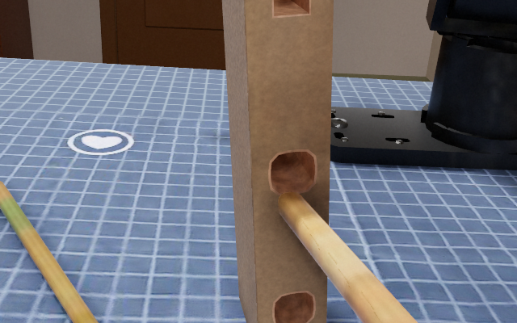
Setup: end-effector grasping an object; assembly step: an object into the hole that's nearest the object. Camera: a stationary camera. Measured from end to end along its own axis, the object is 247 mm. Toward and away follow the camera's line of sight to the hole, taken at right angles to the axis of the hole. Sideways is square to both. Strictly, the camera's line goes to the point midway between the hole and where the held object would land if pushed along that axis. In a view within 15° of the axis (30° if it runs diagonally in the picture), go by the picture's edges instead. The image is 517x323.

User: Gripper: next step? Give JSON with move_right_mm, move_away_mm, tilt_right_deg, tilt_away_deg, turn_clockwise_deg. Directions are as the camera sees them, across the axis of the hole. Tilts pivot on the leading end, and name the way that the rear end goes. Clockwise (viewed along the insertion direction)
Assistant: {"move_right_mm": 5.2, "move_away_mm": -6.1, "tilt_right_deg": -6, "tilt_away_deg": 7, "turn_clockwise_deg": 0}
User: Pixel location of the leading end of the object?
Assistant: (287, 200)
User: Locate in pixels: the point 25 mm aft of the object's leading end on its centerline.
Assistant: (316, 235)
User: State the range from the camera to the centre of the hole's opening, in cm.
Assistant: 16.8 cm
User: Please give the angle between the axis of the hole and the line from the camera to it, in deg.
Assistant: 30
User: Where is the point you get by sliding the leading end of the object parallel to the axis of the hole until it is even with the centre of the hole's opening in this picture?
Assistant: (285, 197)
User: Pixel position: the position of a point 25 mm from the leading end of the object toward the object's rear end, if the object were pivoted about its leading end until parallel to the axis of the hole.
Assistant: (312, 249)
